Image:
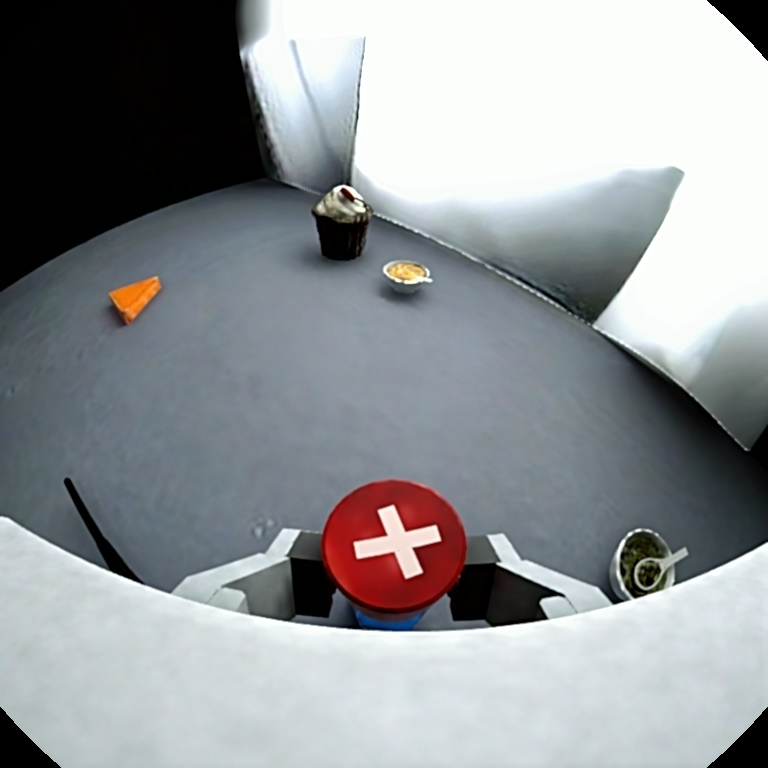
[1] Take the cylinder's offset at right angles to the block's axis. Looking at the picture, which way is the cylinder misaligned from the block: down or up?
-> Up
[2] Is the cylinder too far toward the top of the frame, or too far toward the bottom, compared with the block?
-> Too far toward the top
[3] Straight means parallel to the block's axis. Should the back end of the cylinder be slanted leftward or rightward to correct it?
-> It should be slanted rightward.
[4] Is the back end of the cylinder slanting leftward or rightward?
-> It slants leftward.
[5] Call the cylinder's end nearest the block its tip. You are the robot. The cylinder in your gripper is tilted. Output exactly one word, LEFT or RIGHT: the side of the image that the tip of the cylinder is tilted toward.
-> RIGHT
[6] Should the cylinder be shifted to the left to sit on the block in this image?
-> No
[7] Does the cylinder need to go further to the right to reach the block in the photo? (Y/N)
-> Y
